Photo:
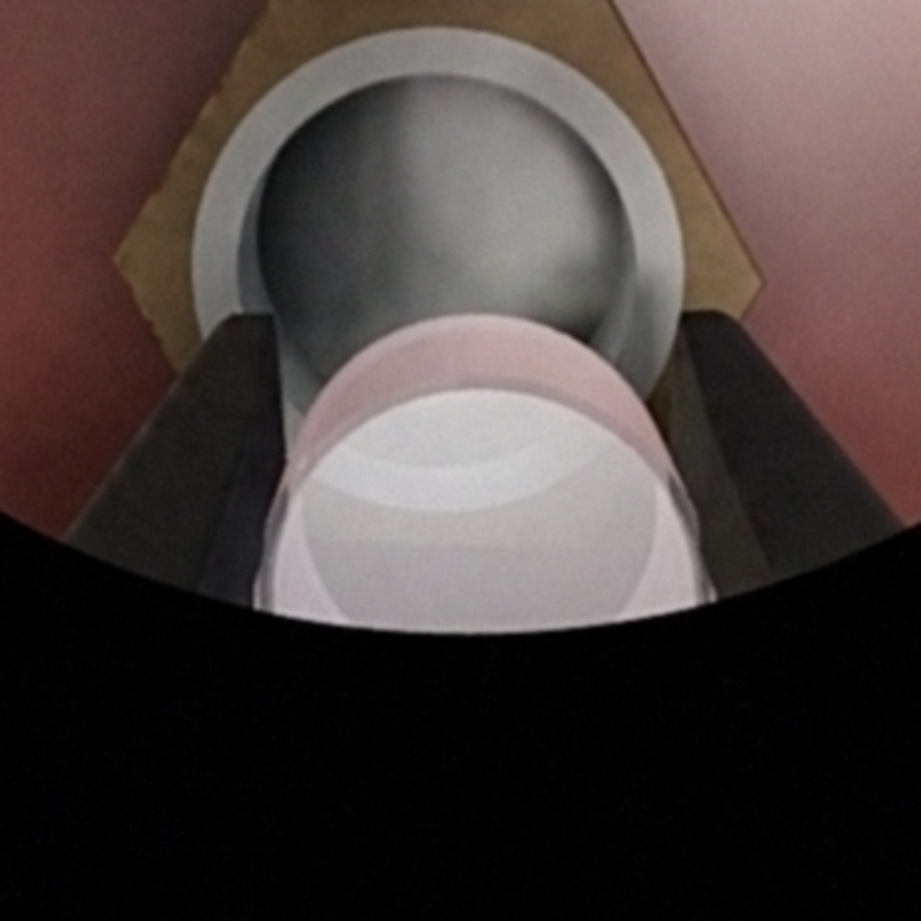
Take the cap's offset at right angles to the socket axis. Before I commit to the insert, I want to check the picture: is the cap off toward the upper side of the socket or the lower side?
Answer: It's off toward the lower side in the picture.

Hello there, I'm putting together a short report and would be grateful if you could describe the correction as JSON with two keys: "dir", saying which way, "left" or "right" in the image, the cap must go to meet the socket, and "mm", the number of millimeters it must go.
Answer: {"dir": "left", "mm": 3}

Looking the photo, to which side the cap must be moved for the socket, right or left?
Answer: Left

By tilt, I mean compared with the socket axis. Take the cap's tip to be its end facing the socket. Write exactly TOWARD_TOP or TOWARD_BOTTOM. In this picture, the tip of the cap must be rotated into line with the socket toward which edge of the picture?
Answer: TOWARD_TOP

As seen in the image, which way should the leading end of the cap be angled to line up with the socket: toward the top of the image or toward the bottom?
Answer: top
